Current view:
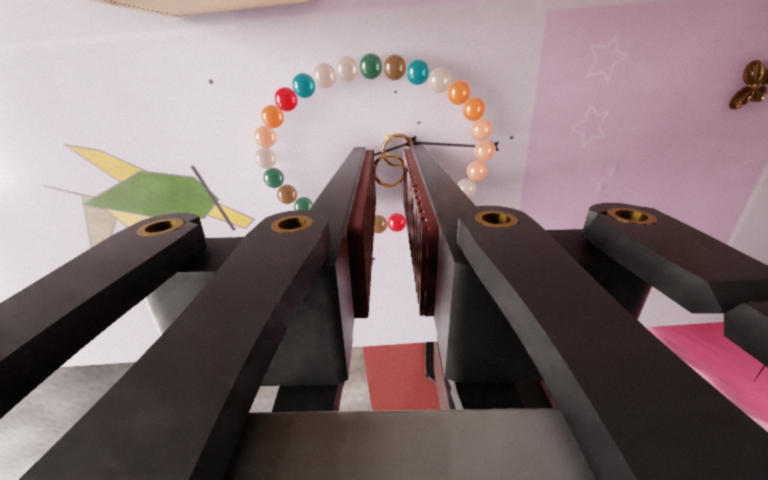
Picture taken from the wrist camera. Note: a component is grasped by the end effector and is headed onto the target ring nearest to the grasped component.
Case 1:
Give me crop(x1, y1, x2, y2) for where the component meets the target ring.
crop(350, 110, 460, 220)
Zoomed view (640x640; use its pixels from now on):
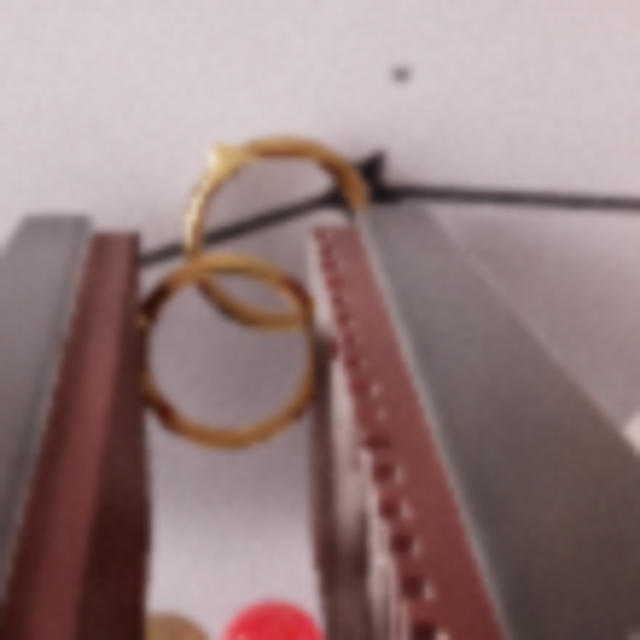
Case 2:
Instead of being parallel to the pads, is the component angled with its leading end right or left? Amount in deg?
Can't tell exactly from this view: probably between 27° left and 10° right. I'd look again from closer, or from another side.
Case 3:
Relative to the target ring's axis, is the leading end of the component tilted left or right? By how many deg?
Unclear from this view: somewhere between 4° left and 25° right. A closer look or another angle would help.
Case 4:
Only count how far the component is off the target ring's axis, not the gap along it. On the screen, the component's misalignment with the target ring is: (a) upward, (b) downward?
(b) downward
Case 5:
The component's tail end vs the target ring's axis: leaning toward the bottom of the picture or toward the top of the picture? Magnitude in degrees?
Unclear from this view: somewhere between 19° up and 11° down. I'd look again from closer, or from another side.
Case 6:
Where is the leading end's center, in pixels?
[233, 346]
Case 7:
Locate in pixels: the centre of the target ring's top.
[276, 234]
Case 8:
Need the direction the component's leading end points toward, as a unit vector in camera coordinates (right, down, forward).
[0.00, -0.46, 0.89]
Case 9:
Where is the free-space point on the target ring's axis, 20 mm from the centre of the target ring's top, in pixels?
[293, 319]
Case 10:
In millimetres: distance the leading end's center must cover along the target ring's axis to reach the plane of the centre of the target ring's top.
Unclear when looking along the axis: probably 0 to 7 mm. A look from the side would settle it.
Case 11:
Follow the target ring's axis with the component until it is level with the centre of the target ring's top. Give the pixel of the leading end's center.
[231, 331]
